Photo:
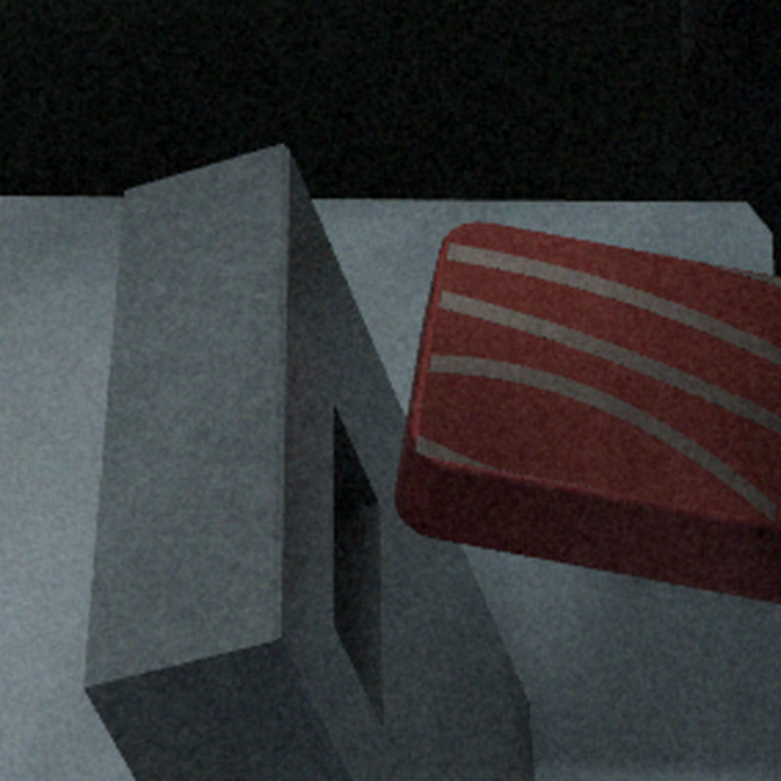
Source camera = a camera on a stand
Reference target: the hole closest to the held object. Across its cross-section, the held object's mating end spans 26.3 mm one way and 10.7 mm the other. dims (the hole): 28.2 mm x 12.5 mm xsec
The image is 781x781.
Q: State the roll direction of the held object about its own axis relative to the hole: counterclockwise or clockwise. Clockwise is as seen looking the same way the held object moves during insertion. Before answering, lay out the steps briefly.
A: Across its leading end, its midline runs from (396, 490) to (435, 258)
Matched to the hole, that would run from (401, 469) to (430, 279)
So it's rolled about 12° counterclockwise
=> Counterclockwise
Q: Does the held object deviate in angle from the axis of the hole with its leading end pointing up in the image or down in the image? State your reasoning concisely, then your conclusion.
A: Leading end at (416, 371)
20 mm back along its center line: (652, 415)
If it were straight, that would be at (649, 308)
The difference has a component of 104.2 px down in the image
At about 12.1 px/mm, that's 104.2 / 12.1 = 8.6 mm
Its tail end leans asin(8.6 / 20) = 25° that way, so its leading end points up in the image
=> Up
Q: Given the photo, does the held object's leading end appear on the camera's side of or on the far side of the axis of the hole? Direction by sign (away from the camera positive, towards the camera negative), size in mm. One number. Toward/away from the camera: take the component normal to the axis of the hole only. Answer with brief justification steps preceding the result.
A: Leading end at (416, 371), hole at (357, 561)
Gap along the axis ≈ 9.3 mm
Pushed straight in, it lands at (311, 399)
Its miss has a component of 3.6 px towards the camera
Scale that way ≈ 2.55 px/mm
Offset = 3.6 / 2.55 = 1.4 mm
=> -1.4
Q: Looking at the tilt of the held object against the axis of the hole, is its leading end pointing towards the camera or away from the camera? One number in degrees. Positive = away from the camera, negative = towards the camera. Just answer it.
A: -13
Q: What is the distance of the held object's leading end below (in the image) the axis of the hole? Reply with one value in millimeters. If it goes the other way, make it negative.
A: -14.3
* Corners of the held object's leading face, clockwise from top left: (445, 218), (406, 452), (387, 527), (426, 297)
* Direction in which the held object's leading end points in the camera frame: [-0.98, -0.19, 0.04]
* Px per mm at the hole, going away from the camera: 2.6
